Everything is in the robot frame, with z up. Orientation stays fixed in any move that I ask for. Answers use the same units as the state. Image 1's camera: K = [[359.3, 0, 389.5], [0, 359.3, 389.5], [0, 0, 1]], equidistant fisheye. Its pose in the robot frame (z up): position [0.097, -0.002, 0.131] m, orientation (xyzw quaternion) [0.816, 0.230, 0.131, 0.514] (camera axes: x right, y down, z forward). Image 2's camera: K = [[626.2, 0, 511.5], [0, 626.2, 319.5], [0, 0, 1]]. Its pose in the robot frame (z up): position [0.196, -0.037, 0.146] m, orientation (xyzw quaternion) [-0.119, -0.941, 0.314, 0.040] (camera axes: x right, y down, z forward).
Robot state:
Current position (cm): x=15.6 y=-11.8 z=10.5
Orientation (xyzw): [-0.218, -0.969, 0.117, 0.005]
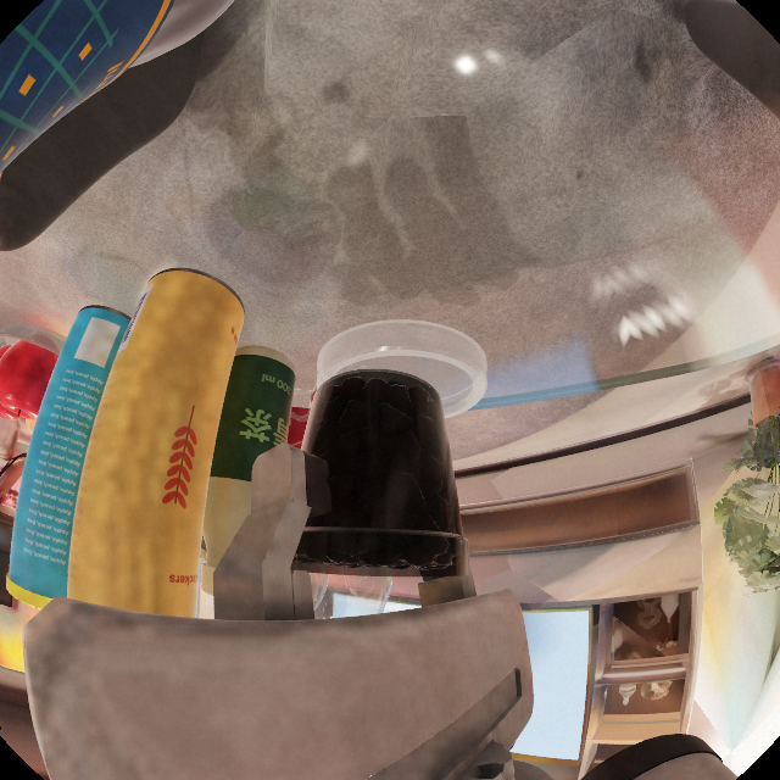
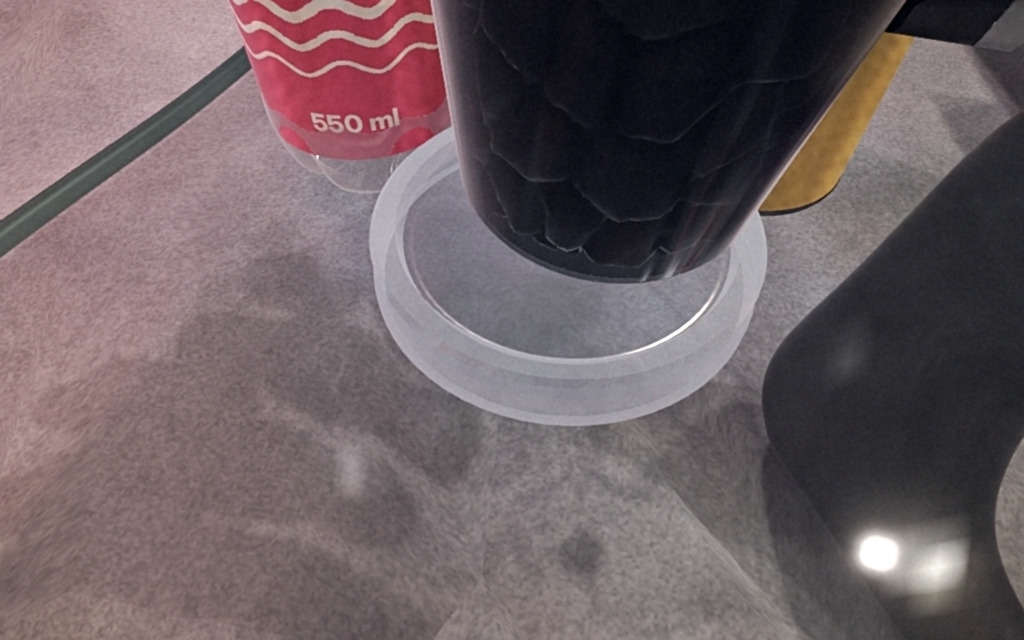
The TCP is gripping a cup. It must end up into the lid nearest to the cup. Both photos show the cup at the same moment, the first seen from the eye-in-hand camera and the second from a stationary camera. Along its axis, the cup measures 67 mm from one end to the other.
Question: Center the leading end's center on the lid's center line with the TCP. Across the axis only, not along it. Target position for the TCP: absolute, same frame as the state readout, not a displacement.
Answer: x=16.4 y=-11.3 z=10.5

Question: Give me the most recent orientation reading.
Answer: [-0.218, -0.969, 0.117, 0.005]
